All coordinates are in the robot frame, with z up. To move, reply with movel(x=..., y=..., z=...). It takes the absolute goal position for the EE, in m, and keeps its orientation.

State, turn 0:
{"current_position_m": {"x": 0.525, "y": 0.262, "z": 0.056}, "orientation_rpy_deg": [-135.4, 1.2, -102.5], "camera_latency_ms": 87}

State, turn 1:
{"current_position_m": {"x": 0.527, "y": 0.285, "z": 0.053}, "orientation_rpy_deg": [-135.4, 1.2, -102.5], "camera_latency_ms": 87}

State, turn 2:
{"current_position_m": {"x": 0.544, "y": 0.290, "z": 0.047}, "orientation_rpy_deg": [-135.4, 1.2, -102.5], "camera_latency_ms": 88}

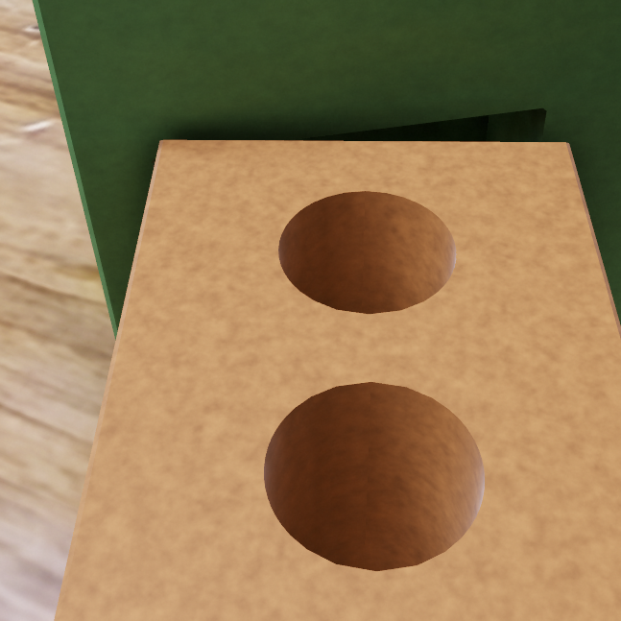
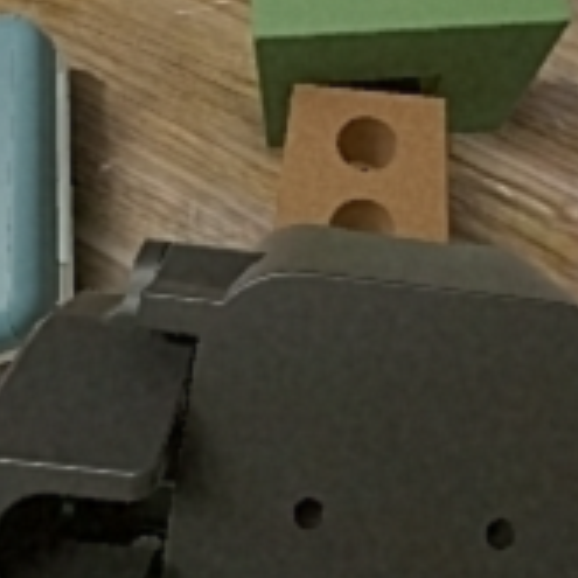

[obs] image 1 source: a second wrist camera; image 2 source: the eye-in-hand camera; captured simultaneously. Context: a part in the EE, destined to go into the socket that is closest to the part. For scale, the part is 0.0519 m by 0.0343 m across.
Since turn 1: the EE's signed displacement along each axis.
{"x": 0.017, "y": 0.005, "z": -0.006}
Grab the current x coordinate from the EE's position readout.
0.544 m
